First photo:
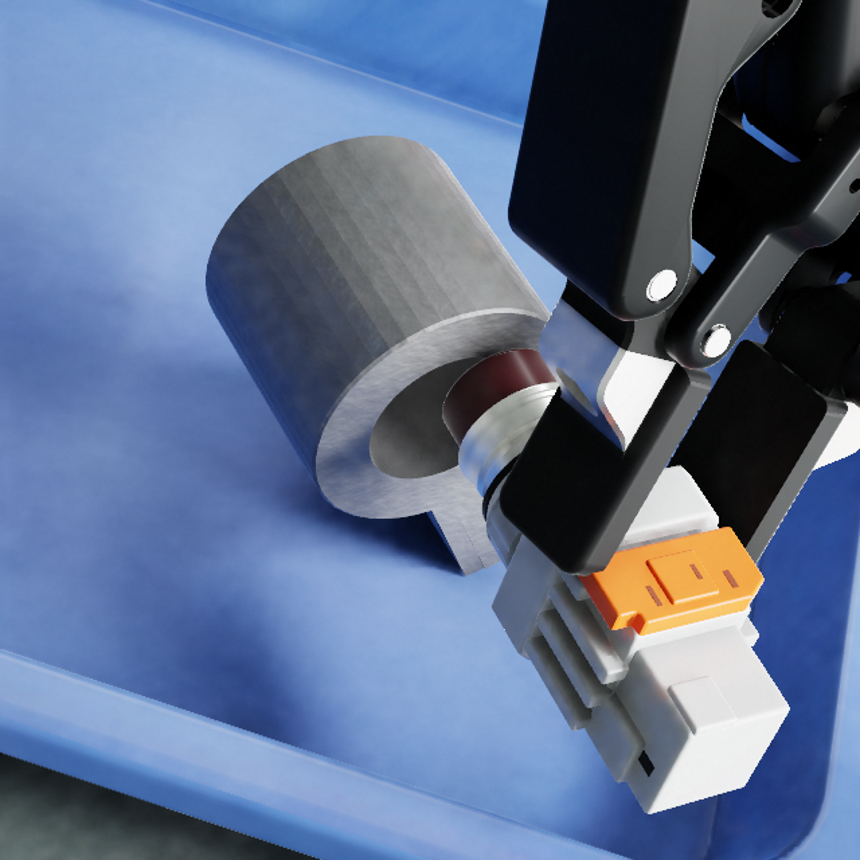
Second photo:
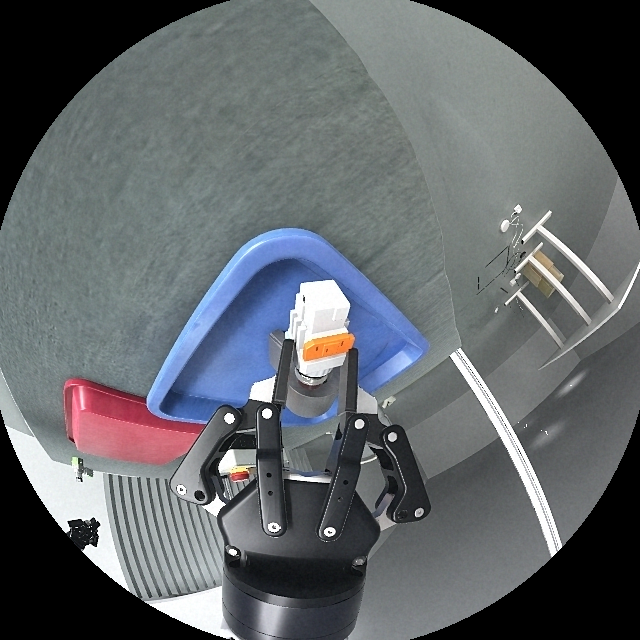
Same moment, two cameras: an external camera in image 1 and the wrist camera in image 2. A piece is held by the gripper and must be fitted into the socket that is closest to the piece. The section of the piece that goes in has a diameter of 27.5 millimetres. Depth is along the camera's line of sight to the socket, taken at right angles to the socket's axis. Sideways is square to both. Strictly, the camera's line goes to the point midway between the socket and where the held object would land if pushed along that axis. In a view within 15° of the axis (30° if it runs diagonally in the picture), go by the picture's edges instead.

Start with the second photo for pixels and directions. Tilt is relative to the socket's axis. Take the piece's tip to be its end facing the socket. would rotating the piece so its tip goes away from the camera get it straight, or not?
yes
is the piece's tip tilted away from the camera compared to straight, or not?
no
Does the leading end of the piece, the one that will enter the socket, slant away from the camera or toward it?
toward
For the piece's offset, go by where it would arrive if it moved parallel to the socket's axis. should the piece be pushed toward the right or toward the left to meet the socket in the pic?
toward the right
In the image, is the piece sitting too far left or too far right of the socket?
Left
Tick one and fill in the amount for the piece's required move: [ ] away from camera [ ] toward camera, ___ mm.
Away from camera, 10.2 mm
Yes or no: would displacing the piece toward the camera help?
No
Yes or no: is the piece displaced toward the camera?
Yes
